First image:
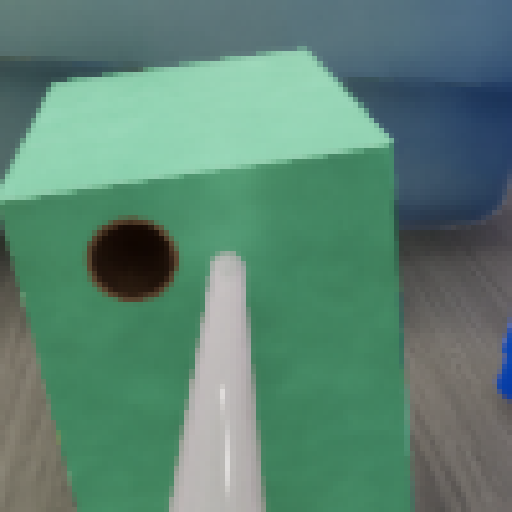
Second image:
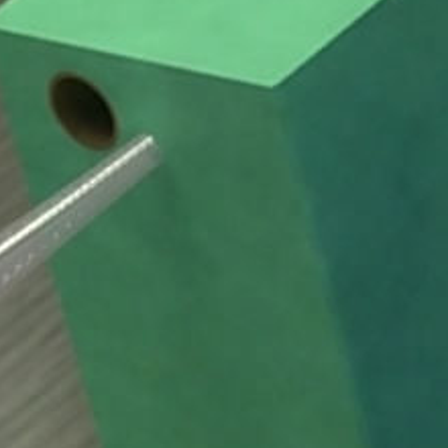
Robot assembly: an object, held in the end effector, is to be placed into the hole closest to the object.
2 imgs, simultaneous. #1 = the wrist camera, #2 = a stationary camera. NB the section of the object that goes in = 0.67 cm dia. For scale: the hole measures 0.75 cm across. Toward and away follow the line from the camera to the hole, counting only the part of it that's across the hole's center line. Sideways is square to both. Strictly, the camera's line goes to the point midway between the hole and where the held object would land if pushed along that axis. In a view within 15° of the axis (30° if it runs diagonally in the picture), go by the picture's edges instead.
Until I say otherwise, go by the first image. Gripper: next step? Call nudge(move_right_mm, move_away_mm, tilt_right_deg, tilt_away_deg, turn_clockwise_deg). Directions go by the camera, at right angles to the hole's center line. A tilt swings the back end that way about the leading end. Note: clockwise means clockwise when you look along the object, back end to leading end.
nudge(-8.8, -1.0, 6, -3, 0)
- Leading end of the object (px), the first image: (227, 267)
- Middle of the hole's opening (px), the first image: (132, 260)
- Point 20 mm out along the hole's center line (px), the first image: (127, 366)
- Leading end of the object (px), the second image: (150, 148)
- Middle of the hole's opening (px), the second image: (83, 111)
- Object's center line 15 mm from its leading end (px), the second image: (37, 235)
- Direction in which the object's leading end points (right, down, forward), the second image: [0.70, -0.54, 0.47]
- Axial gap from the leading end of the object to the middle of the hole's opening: 0.9 mm
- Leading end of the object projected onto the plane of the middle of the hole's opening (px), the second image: (156, 143)
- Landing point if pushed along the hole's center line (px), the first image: (226, 263)
